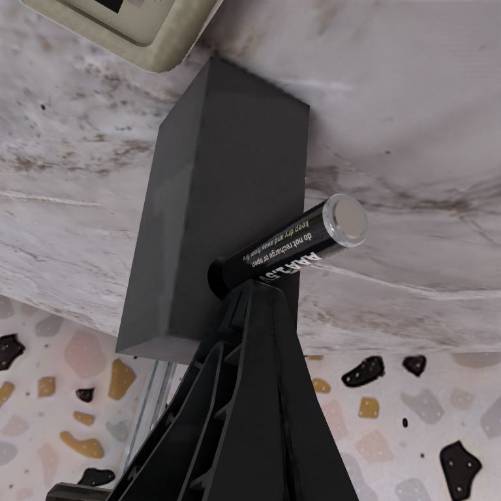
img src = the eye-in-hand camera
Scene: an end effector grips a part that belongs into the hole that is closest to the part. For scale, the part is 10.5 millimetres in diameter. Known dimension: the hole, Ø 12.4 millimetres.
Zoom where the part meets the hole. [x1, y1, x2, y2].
[210, 210, 350, 350]
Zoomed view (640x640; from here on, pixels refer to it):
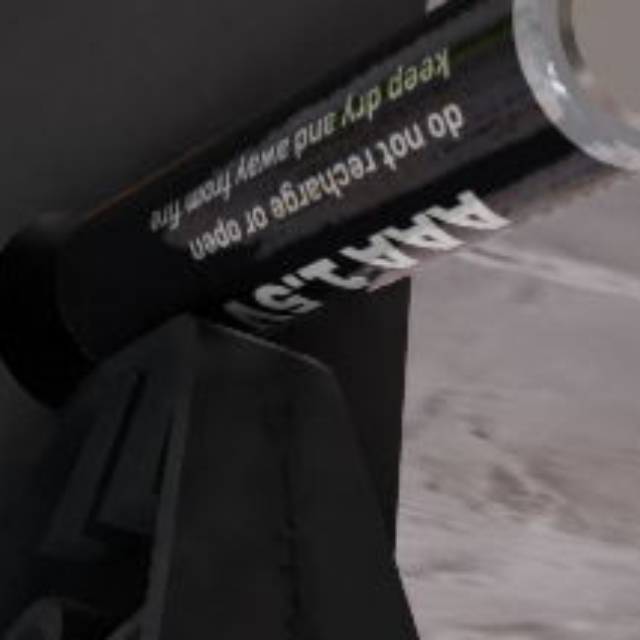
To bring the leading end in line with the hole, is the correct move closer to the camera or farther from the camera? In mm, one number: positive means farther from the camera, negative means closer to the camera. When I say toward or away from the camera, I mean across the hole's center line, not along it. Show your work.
Leading end at [122, 299], hole at [84, 314]
Gap along the axis ≈ 1.8 mm
Pushed straight in, it lands at [107, 306]
Its miss has a component of 23.5 px farther from the camera
Scale that way ≈ 14.61 px/mm
Offset = 23.5 / 14.61 = 1.6 mm
So: -1.6
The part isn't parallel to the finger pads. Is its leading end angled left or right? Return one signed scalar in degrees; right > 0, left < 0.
-1
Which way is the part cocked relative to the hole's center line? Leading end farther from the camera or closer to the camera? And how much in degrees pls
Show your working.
If it were straight, the part would be seen about 33° from end-on
It's seen about 32° from end-on
Its rear end leans 33 - 32 = 1° closer to the camera, so its leading end points farther from the camera
So: farther, 1 deg
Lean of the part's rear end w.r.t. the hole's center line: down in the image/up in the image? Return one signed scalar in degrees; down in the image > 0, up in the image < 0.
-1
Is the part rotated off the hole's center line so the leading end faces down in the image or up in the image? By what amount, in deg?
down, 1 deg
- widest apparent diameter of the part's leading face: 172 px
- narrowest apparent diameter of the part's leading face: 145 px
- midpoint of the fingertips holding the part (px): [192, 364]
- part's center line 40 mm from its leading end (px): [566, 72]
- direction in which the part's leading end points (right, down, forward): [-0.50, 0.29, 0.82]
